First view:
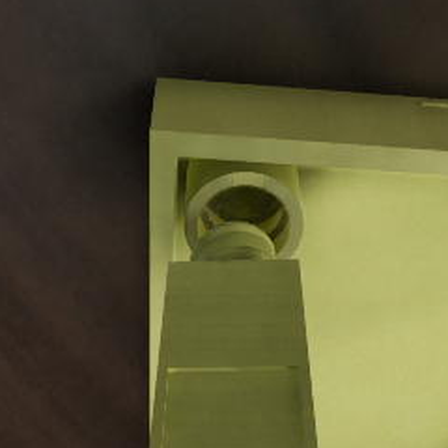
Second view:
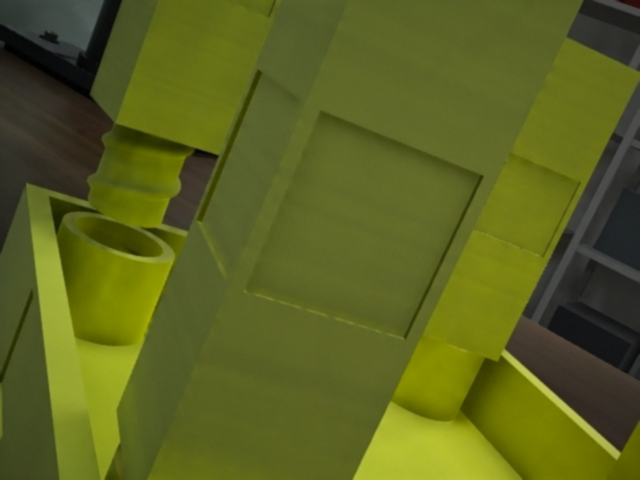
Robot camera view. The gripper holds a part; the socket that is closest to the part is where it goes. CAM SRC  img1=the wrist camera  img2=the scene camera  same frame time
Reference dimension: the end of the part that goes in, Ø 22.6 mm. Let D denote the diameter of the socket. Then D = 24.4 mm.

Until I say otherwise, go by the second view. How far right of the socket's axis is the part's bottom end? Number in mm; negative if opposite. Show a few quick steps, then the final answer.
Leading end at (124, 212), socket at (120, 236)
Gap along the axis ≈ 7.8 mm
Pushed straight in, it lands at (114, 238)
Its miss has a component of 4.8 px left
Scale that way ≈ 3.75 px/mm
Offset = 4.8 / 3.75 = 1.3 mm
Answer: -1.3
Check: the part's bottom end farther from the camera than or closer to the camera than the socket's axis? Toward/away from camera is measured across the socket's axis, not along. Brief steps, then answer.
The second view: leading end at (124, 212), socket at (120, 236)
The first view: leading end at (235, 254), socket at (243, 228)
Let g be the gap along the axis, d the offset away from the second view's camera, and s the offset to the right in the second view
s ≈ -1.3 mm
In the second view it looks 6.5 mm out along the axis: 0.96 g + 0.29 d = 6.5
In the first view it looks 6.4 mm out along the axis: 0.53 g - 0.79 d + 0.3 s = 6.4
Solving: g = 7.8 mm, d = -3.4 mm
Answer: Closer
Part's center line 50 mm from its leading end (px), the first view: (235, 381)
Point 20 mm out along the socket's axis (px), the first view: (245, 272)
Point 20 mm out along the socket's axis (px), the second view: (145, 170)
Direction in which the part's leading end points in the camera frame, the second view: [-0.38, 0.90, 0.21]
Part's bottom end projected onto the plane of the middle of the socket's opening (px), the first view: (235, 237)
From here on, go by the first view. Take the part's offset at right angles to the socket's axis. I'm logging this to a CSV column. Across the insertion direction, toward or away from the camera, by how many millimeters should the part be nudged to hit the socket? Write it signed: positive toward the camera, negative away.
2.7
